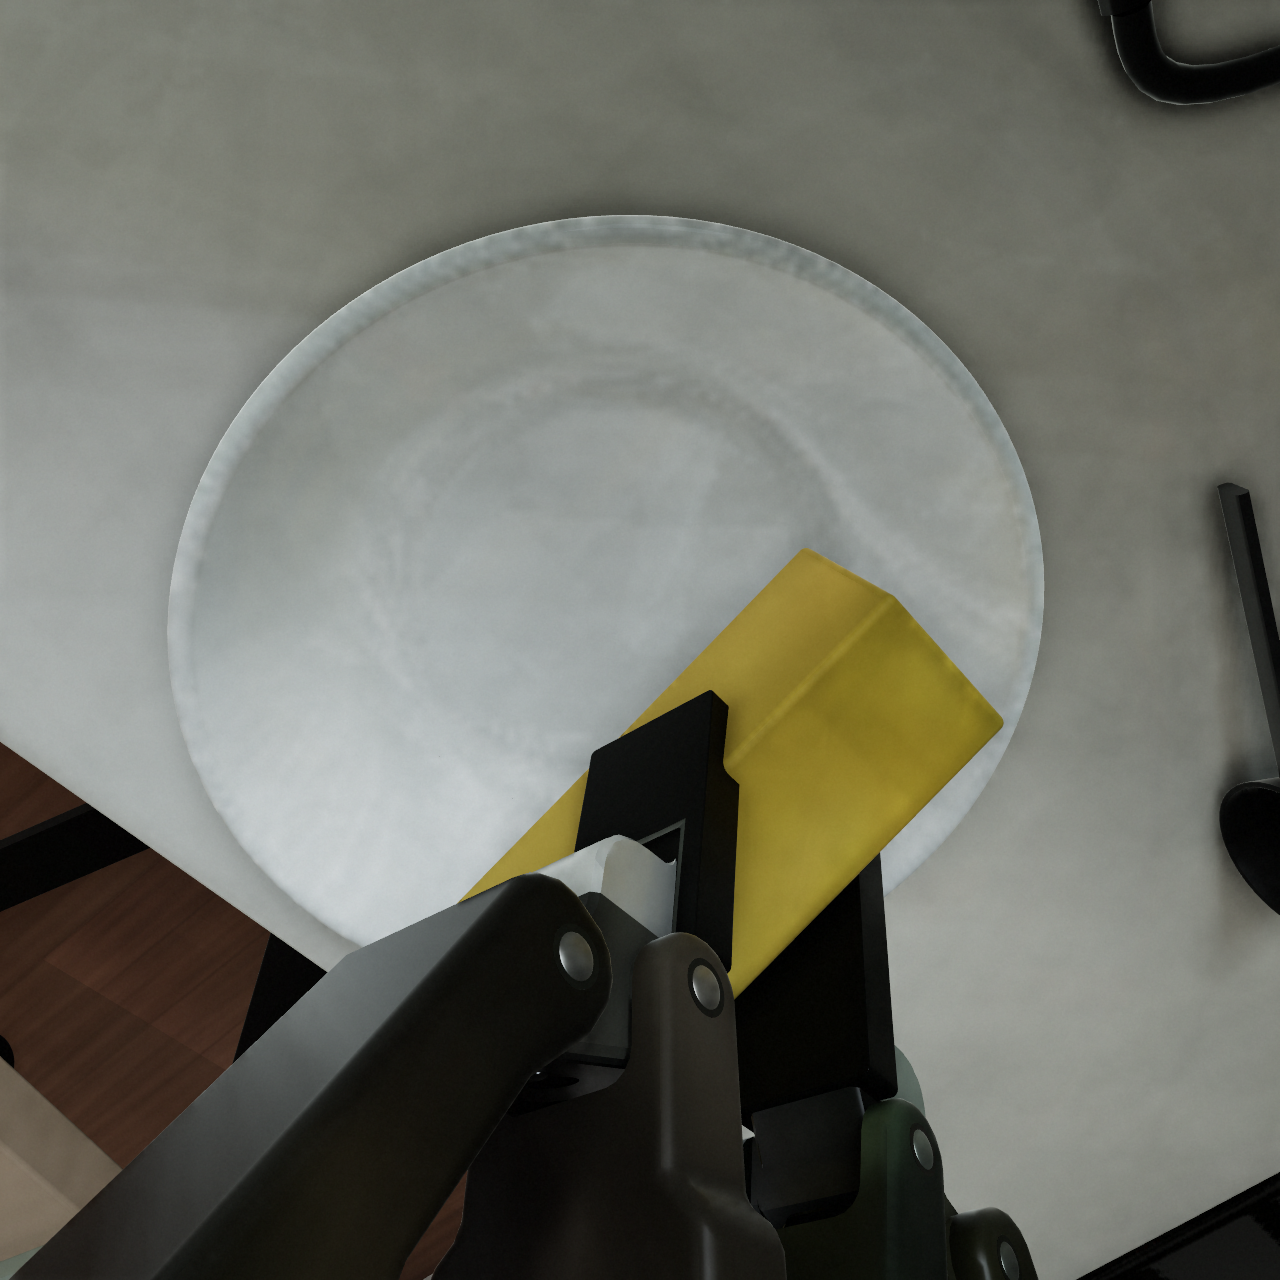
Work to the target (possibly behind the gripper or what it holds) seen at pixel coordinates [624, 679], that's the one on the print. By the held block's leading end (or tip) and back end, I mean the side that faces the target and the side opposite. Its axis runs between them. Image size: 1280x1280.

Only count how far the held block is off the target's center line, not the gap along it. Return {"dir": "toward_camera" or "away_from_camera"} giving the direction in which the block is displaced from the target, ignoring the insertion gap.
{"dir": "away_from_camera"}
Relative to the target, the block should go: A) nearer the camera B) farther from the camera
A
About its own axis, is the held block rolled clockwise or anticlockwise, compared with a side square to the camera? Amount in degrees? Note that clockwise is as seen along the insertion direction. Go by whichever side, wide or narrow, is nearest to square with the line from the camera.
11 deg anticlockwise
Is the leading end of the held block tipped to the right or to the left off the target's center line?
Left
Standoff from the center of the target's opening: 13 mm
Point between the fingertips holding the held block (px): (735, 801)
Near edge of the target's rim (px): (550, 250)
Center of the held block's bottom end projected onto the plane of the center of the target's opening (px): (658, 753)
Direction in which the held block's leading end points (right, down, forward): [-0.31, -0.33, 0.89]
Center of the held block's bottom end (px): (667, 799)
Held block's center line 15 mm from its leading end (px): (702, 849)
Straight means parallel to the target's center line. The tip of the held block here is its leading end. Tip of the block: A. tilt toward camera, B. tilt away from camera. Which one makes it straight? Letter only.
A
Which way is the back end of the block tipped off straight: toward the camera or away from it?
The back end is tipped toward the camera.
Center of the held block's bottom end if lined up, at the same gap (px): (631, 722)
